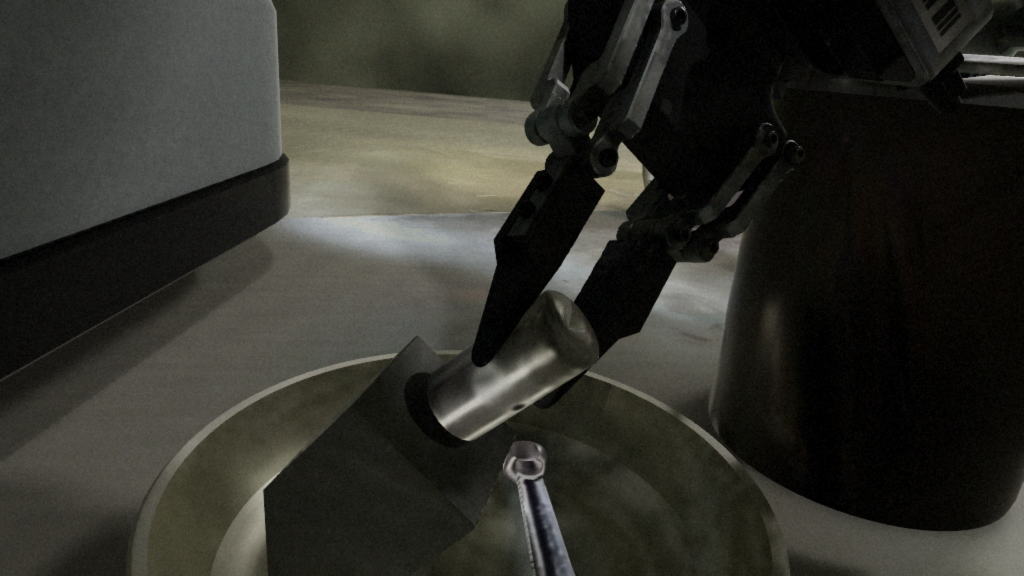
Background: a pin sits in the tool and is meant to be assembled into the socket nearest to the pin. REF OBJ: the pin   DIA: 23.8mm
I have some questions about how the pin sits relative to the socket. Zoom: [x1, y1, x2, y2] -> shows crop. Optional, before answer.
[390, 250, 640, 500]
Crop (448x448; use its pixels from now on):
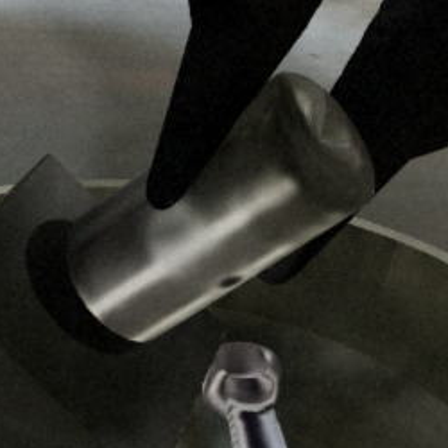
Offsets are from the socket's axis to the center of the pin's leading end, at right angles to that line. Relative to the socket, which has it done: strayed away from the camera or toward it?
away
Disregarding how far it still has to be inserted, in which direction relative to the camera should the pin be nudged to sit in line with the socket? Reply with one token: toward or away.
toward
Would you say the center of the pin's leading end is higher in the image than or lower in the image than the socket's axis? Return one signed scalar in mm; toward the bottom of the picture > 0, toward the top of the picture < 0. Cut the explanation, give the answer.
2.0
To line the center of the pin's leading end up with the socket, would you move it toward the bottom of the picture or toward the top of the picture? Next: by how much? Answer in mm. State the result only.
Up, 2.0 mm
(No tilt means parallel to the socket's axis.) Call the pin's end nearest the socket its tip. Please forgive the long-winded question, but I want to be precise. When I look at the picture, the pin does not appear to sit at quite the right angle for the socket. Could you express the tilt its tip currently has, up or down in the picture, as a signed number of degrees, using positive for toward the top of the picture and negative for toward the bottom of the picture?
+5.5°
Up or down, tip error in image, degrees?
Up 5.5°
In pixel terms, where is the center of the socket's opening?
[89, 284]
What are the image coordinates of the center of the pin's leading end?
[114, 278]
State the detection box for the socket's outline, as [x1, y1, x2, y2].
[25, 219, 149, 355]
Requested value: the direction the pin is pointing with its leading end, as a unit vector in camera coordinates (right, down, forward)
[-0.73, 0.54, 0.41]
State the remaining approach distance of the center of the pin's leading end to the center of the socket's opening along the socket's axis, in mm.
2.9 mm
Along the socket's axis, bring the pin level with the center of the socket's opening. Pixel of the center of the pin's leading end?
[104, 287]
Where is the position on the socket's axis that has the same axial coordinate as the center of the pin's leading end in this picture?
[100, 275]
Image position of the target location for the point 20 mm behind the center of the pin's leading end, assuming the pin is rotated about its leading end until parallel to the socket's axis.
[193, 211]
